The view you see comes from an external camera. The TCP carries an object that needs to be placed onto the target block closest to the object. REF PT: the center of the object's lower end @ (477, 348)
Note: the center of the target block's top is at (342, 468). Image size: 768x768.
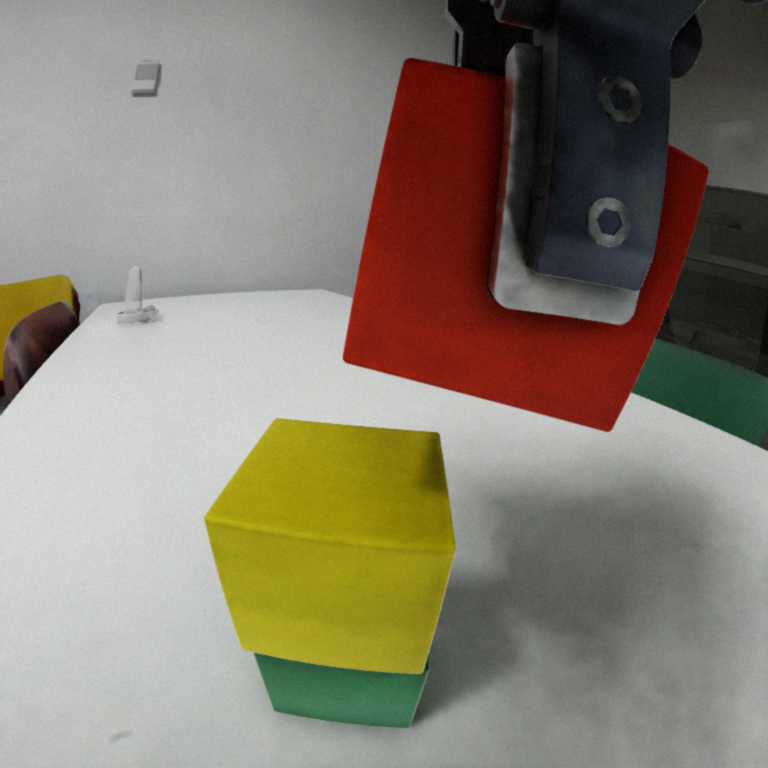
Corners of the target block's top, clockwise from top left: (274, 416), (440, 430), (458, 549), (200, 517)
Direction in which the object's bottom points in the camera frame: [-0.20, 0.86, 0.46]
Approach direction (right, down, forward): [-0.06, 0.94, 0.33]
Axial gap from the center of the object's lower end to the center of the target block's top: 30.0 mm
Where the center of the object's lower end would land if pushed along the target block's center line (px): (459, 466)
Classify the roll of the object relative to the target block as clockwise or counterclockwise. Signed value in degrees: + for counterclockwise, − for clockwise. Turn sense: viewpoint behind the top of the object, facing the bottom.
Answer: -5
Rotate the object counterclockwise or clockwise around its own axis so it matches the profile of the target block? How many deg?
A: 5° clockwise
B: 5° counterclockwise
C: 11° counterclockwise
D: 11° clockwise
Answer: B
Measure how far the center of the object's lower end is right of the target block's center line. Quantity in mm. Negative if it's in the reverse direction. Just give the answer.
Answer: 27.9
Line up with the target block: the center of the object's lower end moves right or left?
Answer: Left
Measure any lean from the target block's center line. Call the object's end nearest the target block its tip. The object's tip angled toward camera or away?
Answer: away
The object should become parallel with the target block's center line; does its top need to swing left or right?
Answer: Left
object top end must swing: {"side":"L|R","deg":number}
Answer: {"side":"L","deg":9}
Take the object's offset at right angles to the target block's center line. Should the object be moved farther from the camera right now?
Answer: No
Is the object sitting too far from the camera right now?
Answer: Yes
